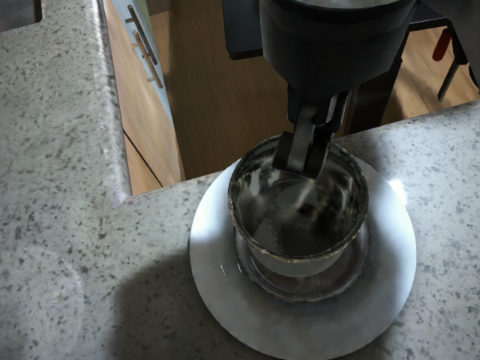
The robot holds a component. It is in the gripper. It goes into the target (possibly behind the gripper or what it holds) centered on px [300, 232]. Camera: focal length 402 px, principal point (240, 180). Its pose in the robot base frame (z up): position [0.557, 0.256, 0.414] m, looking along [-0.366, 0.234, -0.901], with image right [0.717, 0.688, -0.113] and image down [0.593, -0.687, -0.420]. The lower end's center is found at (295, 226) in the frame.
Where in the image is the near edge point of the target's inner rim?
(296, 300)
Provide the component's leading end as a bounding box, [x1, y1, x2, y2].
[245, 179, 347, 277]
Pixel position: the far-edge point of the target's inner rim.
(304, 173)
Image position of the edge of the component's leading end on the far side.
(298, 179)
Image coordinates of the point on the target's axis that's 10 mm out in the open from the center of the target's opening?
(301, 229)
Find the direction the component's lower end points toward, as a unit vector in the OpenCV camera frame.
[0.12, 0.41, 0.91]
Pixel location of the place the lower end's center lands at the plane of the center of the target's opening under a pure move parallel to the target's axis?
(295, 236)
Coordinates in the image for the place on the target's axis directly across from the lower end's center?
(301, 222)
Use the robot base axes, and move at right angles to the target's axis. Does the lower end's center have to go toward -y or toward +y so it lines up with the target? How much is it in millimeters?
+y, 6.2 mm
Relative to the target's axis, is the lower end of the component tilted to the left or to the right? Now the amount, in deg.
0°
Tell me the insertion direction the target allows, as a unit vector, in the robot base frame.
[0.00, 0.00, -1.00]
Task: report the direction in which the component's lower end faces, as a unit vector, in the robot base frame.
[-0.01, 0.02, -1.00]
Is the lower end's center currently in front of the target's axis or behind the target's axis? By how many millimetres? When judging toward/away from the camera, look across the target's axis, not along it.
In front, 4.1 mm
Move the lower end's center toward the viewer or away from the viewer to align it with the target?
Away
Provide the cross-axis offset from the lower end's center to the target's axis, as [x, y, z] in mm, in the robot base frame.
[1.5, 6.2, 0.0]
